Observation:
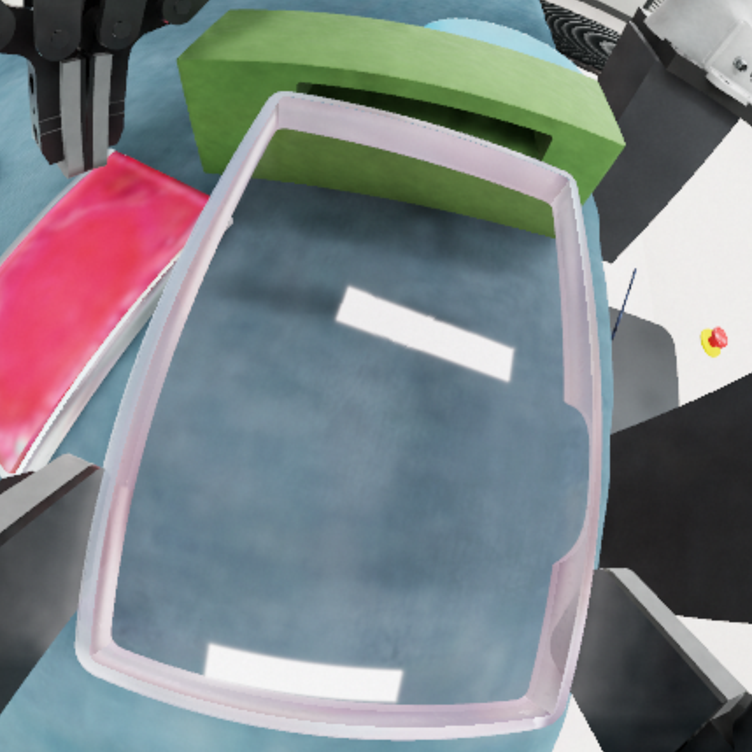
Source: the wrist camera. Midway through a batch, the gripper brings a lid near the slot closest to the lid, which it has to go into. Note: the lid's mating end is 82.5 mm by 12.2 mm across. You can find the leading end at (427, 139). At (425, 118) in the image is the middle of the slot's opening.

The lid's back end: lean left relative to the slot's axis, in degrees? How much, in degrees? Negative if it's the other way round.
1

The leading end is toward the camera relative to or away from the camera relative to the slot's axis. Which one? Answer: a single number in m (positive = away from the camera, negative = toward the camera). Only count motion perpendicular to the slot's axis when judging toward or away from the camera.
-0.010

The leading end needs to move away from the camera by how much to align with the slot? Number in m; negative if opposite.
0.010

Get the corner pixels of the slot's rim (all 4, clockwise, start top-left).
(296, 81), (554, 136), (539, 164), (297, 113)

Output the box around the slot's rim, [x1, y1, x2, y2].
[296, 81, 554, 164]

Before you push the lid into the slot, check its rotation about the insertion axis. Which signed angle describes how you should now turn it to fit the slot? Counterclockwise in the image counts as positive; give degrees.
+4°
